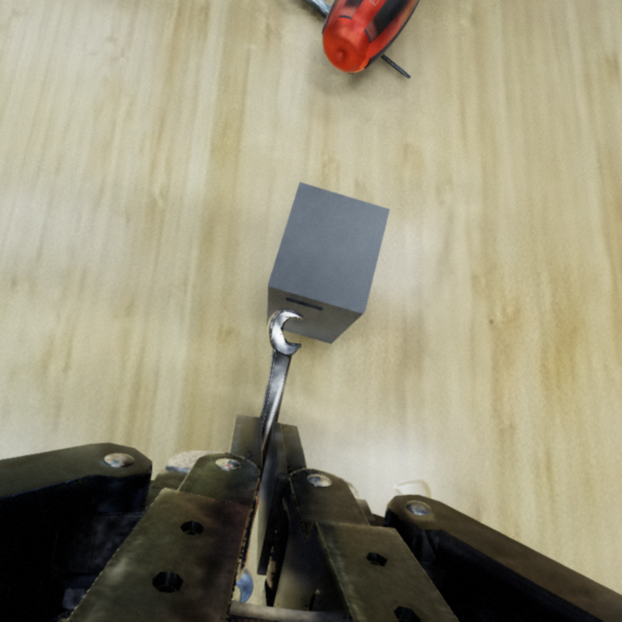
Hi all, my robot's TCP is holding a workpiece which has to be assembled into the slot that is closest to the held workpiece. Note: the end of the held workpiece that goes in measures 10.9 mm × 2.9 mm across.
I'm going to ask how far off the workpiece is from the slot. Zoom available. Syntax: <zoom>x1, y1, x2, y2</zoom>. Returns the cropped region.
<zoom>170, 230, 380, 440</zoom>
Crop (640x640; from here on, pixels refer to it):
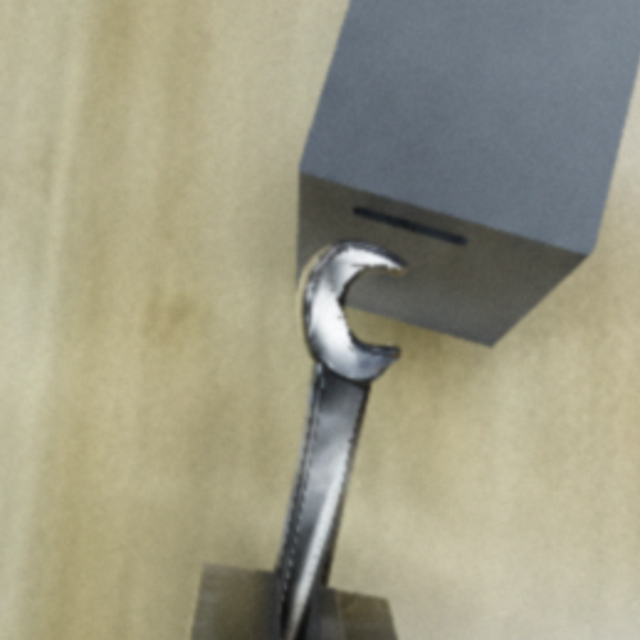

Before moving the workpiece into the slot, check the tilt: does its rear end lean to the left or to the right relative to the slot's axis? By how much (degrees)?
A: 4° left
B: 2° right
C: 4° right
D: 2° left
C

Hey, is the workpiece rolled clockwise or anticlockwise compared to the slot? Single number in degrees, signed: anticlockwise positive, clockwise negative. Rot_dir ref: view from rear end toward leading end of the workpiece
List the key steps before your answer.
Across its leading end, its midline runs from (328, 233) to (409, 250)
Matched to the slot, that would run from (326, 233) to (411, 250)
So it's rolled about 16° clockwise
Answer: -16

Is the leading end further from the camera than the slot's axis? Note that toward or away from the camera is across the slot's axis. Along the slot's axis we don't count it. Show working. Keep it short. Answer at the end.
Leading end at (369, 242), slot at (410, 226)
Gap along the axis ≈ 3.5 mm
Pushed straight in, it lands at (379, 207)
Its miss has a component of 9.1 px nearer to the camera
Scale that way ≈ 2.7 px/mm
Offset = 9.1 / 2.7 = 3.4 mm
Answer: no

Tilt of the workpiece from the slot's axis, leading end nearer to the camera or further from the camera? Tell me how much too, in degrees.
15° nearer

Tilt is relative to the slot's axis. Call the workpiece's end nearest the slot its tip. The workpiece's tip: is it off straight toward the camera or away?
Toward, by 15°.

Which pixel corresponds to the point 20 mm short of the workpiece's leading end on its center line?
(325, 448)

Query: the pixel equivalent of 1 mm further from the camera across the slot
2.6

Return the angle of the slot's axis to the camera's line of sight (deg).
75

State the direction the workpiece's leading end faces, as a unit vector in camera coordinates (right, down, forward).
[0.21, -0.98, -0.01]
